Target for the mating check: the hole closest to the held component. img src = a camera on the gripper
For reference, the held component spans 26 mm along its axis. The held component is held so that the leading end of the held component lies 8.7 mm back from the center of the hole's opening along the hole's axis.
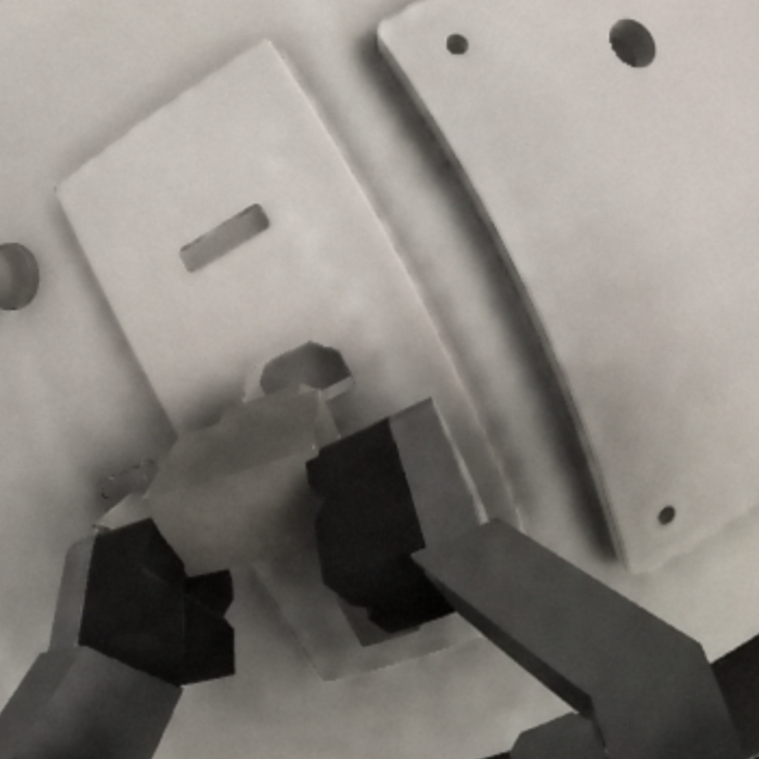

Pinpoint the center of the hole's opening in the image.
(293, 383)
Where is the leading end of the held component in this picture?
(272, 418)
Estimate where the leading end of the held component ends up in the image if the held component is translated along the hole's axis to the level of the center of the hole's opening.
(284, 403)
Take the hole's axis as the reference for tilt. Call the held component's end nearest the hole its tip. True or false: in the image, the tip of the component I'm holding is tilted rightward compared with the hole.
False
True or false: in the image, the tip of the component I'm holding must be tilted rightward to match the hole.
True
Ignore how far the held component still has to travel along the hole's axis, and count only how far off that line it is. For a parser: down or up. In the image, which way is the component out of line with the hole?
down
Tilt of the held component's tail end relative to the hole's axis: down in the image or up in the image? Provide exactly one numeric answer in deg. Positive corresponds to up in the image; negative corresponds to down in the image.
-8.1
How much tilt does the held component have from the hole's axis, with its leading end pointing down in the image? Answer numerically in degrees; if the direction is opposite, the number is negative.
-8.1
